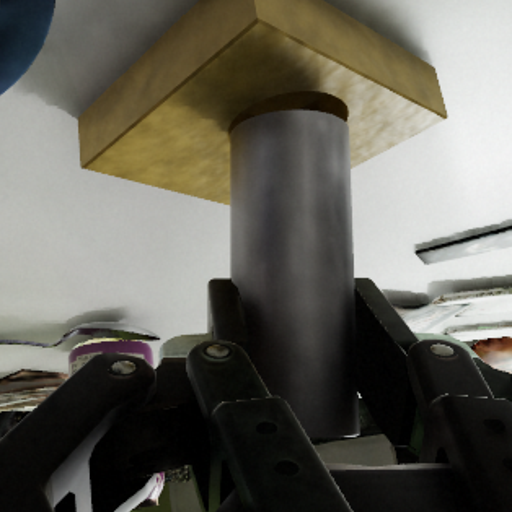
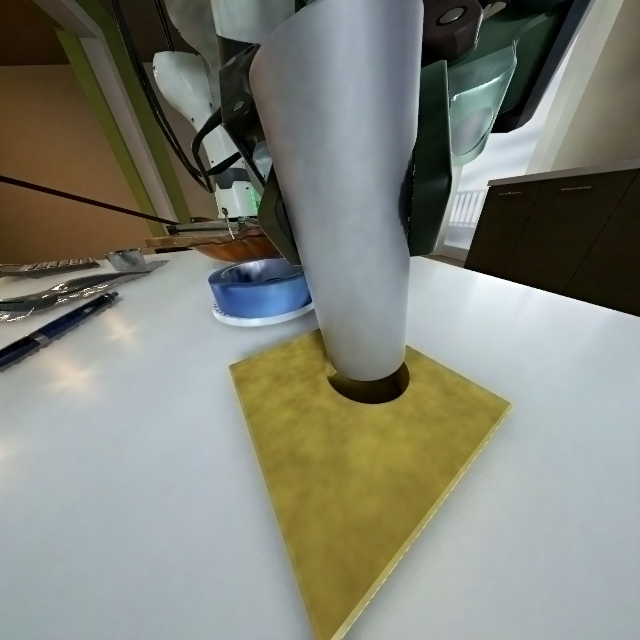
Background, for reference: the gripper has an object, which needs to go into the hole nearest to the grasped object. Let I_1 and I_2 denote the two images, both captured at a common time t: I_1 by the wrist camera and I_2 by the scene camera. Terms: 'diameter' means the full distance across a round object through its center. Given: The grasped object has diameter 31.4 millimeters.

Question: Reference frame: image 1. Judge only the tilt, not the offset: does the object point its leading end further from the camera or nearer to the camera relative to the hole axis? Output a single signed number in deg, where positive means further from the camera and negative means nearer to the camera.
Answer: -6
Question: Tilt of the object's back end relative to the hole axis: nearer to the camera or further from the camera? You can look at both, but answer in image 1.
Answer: Further
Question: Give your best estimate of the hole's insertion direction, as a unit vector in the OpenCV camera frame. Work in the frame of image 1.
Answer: [-0.10, -0.95, 0.30]
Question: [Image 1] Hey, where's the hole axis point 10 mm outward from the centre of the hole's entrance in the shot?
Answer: [292, 158]
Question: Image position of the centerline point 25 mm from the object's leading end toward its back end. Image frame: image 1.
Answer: [290, 225]
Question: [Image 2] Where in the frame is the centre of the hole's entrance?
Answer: [365, 367]
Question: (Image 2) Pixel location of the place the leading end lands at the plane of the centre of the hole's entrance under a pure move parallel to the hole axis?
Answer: [363, 359]
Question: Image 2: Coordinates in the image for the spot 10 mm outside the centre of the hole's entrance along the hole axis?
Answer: [366, 349]
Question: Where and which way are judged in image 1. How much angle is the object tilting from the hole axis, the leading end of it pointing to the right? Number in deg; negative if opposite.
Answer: 8
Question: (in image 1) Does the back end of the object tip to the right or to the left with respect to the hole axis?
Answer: Left
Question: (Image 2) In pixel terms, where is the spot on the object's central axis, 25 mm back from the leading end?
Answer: [358, 298]
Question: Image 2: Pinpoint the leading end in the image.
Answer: [364, 349]
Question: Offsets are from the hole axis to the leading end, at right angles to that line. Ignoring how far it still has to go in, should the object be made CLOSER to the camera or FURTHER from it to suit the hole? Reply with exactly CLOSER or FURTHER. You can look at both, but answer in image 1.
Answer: FURTHER
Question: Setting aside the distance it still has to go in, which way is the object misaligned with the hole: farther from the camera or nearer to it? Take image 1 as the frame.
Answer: Nearer
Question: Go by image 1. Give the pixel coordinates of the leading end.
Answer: [288, 135]
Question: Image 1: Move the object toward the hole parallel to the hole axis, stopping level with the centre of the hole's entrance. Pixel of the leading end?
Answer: [285, 117]
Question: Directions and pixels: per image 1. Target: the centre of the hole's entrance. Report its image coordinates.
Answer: [287, 126]
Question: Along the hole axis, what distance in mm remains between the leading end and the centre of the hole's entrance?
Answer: 5.7 mm
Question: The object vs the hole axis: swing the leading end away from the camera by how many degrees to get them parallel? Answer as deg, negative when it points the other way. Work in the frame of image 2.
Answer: -7
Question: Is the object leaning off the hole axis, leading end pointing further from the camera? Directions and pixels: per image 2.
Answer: Yes
